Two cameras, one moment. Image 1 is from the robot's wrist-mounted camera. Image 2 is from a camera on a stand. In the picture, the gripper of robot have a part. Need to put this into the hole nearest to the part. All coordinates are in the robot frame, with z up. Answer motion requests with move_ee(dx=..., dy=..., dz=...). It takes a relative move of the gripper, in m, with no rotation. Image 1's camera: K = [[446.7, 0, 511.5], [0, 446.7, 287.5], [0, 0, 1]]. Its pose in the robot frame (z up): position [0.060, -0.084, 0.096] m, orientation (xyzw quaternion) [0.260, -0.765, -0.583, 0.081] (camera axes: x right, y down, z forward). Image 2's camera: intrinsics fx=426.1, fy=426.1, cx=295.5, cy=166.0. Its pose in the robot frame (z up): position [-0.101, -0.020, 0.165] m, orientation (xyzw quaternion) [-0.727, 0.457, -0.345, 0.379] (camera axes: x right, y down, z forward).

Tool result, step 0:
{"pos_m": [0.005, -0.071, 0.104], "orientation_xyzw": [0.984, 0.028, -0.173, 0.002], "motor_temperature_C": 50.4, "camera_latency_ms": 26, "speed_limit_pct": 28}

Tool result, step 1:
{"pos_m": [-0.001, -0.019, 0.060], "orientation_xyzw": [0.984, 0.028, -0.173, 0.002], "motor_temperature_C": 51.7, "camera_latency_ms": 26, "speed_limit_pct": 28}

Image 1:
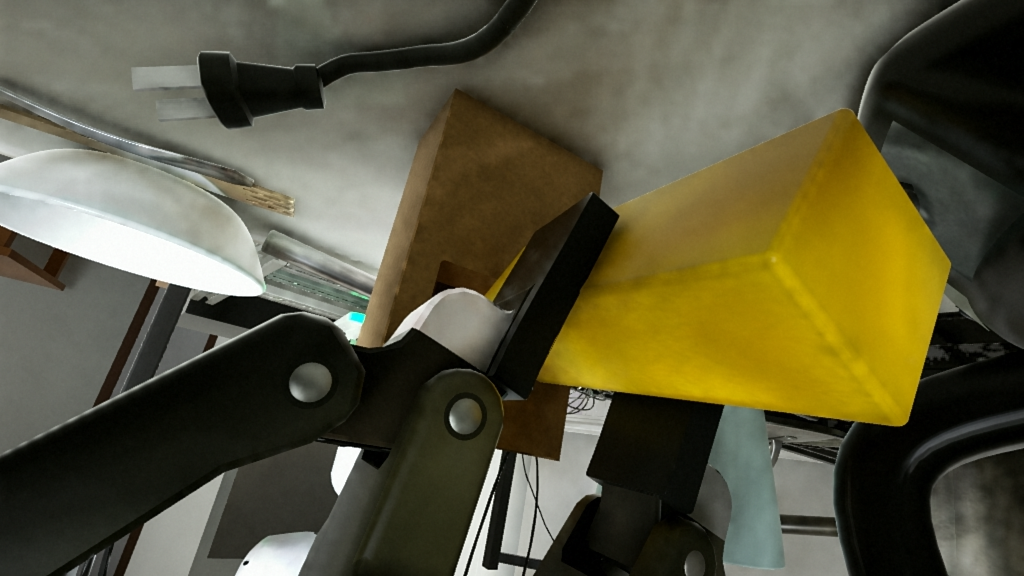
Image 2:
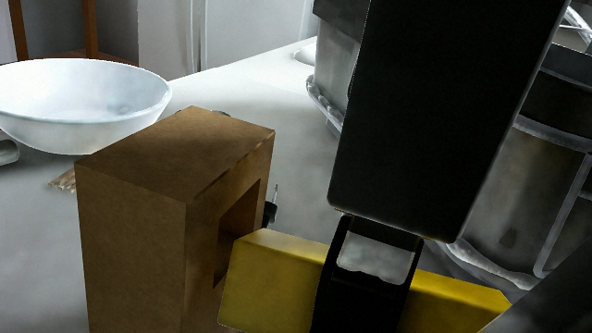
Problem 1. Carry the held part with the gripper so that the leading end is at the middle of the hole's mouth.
move_ee(dx=0.011, dy=0.008, dz=0.006)

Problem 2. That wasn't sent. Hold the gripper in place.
move_ee(dx=0.000, dy=0.000, dz=0.000)

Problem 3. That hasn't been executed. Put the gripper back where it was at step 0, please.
move_ee(dx=0.006, dy=-0.052, dz=0.044)
